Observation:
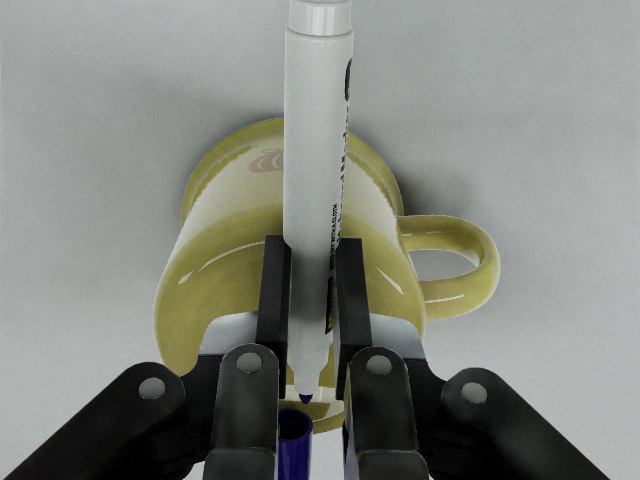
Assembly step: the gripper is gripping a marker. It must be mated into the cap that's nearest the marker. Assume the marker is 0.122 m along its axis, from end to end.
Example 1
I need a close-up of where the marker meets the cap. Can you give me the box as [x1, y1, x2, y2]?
[190, 280, 390, 480]
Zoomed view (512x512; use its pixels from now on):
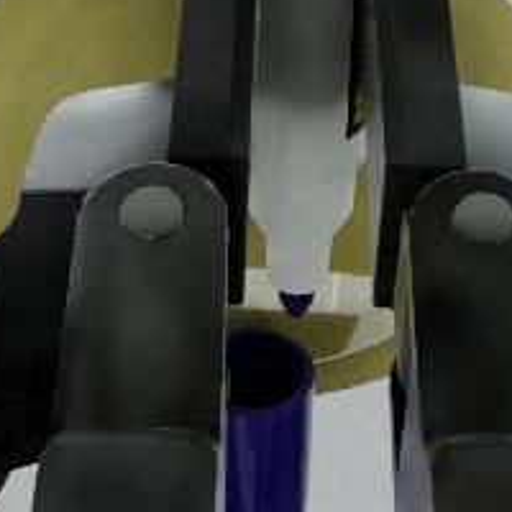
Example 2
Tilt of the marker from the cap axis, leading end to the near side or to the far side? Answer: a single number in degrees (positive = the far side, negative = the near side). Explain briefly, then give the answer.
If it were straight, the marker would be seen about 48° from end-on
It's seen about 42° from end-on
Its rear end leans 48 - 42 = 6° to the near side, so its leading end points to the far side
So: 6
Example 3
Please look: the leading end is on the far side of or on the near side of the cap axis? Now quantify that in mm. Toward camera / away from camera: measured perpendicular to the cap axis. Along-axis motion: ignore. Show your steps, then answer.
Leading end at (295, 315), cap at (253, 370)
Gap along the axis ≈ 11.6 mm
Pushed straight in, it lands at (294, 386)
Its miss has a component of 15.6 px to the near side
Scale that way ≈ 5.7 px/mm
Offset = 15.6 / 5.7 = 2.7 mm
So: near side, 2.7 mm
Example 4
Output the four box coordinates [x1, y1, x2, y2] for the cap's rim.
[201, 334, 304, 408]
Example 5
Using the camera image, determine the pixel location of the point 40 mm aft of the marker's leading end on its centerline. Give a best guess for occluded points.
(305, 62)
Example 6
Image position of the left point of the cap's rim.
(201, 370)
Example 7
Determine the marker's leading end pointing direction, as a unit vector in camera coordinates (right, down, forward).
[-0.04, 0.83, 0.55]
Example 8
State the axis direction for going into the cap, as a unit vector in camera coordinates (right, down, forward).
[-0.03, 0.89, 0.45]
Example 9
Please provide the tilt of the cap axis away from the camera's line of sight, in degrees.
47°
